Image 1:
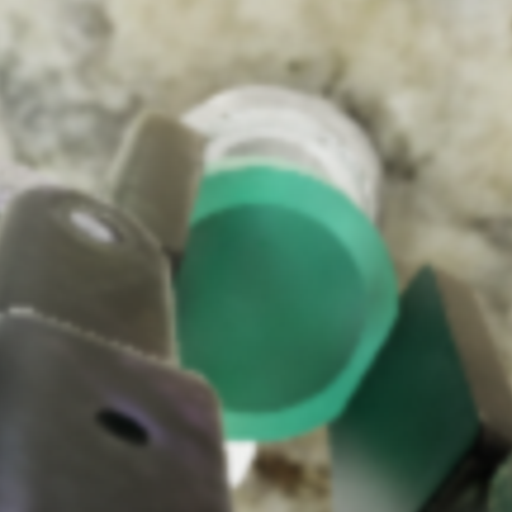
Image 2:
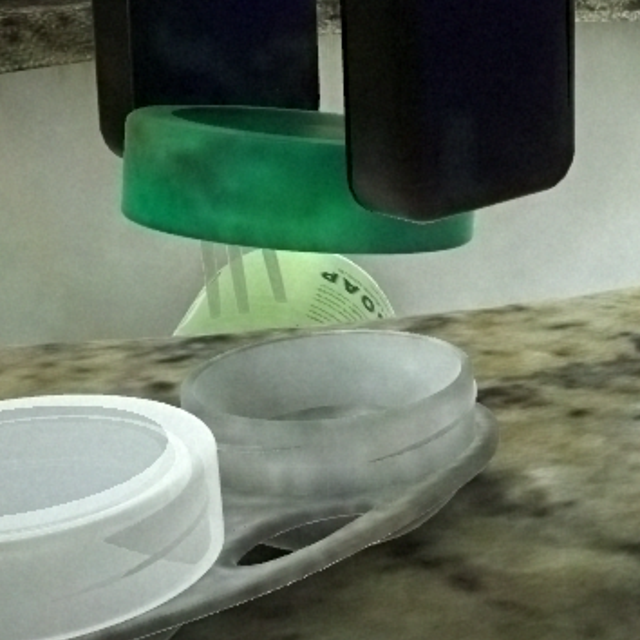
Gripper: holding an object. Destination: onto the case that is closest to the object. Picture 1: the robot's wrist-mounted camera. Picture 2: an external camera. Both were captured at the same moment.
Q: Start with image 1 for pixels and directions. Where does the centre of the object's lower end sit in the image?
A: (253, 288)

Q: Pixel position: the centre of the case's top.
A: (265, 223)

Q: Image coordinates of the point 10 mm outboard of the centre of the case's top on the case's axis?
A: (260, 253)

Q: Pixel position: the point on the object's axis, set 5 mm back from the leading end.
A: (255, 300)

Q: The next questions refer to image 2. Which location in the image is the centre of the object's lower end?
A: (301, 224)

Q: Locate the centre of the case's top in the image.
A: (328, 373)

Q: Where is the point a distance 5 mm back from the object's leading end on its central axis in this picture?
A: (305, 169)

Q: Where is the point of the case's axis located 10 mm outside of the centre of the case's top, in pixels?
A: (320, 270)

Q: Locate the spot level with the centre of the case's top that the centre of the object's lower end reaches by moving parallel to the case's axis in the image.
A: (313, 381)

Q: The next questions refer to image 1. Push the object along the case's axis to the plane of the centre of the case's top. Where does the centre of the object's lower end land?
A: (259, 241)

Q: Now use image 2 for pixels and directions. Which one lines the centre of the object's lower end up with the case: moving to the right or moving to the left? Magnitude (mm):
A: 1.4 mm right

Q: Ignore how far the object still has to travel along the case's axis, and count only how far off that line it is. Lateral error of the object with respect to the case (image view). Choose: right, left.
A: Left

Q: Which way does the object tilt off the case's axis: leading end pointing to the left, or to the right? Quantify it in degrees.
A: 9° left

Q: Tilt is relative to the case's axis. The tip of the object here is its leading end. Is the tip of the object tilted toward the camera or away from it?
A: toward

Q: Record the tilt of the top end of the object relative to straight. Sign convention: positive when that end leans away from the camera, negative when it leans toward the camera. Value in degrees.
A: 5°

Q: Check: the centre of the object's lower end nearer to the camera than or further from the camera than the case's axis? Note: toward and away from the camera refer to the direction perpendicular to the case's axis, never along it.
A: nearer

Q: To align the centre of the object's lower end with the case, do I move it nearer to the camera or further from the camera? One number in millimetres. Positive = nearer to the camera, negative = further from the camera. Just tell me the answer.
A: -2.0

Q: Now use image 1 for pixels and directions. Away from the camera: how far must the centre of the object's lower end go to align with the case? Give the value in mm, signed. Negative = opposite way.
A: -2.4

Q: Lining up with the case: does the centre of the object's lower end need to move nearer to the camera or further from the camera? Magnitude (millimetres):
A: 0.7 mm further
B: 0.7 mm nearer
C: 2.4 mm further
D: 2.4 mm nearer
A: D
